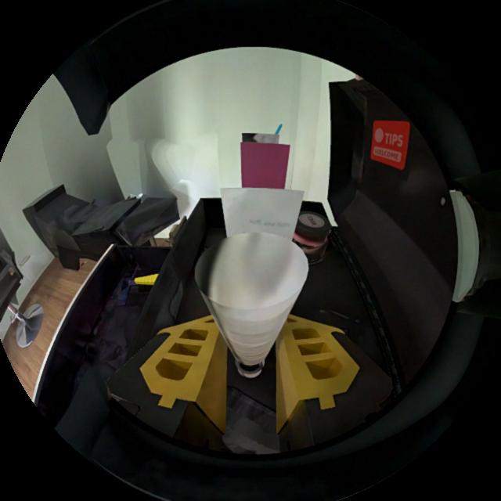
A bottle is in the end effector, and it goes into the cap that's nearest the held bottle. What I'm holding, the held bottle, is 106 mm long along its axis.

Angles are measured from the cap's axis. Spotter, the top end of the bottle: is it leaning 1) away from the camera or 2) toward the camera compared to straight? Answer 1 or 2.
2

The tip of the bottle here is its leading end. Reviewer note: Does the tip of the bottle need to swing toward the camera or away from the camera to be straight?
The tip needs to swing 4° toward the camera.

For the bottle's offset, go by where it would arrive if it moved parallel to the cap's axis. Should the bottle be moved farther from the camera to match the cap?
No

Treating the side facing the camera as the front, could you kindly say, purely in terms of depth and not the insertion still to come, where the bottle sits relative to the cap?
Behind it
